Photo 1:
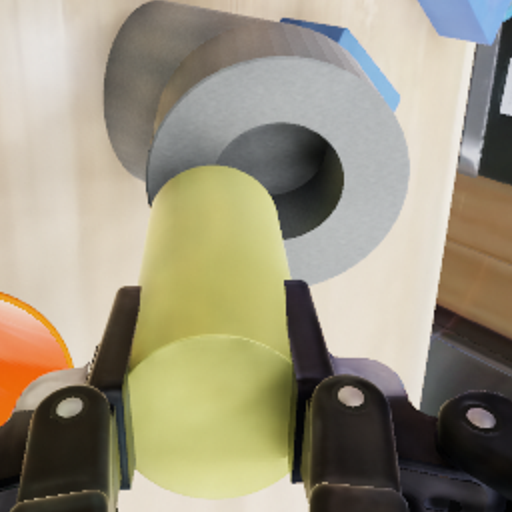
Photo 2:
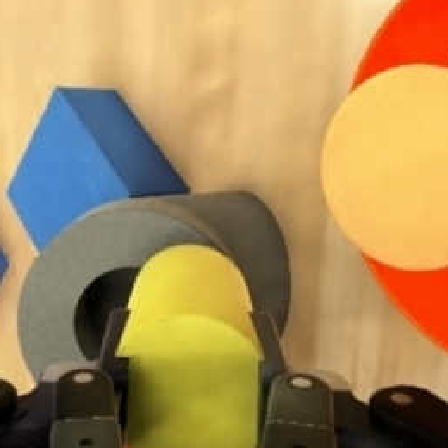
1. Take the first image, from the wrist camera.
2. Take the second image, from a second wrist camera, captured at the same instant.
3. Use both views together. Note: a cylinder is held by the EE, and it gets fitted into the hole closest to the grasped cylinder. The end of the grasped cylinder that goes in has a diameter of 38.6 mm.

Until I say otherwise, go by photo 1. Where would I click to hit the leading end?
[213, 224]

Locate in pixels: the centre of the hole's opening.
[277, 183]

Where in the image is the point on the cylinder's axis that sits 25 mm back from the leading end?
[213, 271]

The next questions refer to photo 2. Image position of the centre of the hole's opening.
[131, 324]

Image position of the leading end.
[190, 301]

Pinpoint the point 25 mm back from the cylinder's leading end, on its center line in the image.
[190, 325]

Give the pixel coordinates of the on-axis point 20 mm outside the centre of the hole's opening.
[126, 341]

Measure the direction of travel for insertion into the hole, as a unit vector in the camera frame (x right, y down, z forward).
[0.07, -0.10, 0.99]

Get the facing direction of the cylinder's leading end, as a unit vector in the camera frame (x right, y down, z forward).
[0.07, -0.15, 0.99]

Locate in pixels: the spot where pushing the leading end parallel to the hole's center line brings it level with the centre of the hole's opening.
[190, 297]

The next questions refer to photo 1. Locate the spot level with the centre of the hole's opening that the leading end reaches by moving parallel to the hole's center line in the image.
[213, 214]

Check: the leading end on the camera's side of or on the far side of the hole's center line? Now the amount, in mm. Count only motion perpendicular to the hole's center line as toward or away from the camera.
8 mm to the far side

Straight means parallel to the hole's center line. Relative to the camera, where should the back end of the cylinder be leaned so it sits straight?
Away from the camera

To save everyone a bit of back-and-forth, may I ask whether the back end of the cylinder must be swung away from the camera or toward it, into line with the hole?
Away

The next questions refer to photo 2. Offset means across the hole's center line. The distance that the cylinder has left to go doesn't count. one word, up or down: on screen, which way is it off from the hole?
up

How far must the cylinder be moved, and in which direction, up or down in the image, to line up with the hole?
10 mm down

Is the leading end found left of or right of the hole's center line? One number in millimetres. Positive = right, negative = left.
+20
